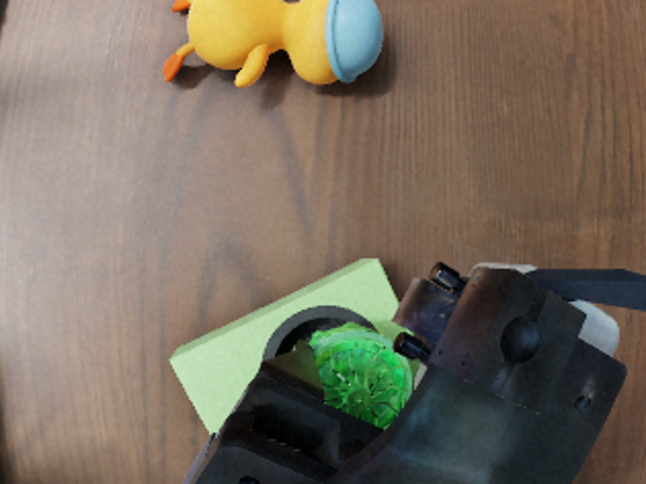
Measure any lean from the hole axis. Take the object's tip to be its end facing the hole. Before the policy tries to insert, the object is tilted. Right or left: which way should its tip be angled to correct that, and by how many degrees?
Left, 3.2 degrees
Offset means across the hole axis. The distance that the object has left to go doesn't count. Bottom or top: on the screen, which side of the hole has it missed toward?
top
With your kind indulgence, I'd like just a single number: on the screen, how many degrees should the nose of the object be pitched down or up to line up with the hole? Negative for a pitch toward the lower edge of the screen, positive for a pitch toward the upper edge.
-4.6°
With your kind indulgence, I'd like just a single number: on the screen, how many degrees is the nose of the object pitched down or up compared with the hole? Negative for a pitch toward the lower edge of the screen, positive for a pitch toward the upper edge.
+4.6°
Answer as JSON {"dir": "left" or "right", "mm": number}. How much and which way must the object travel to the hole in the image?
{"dir": "left", "mm": 7}
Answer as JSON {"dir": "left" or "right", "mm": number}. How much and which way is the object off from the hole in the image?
{"dir": "right", "mm": 7}
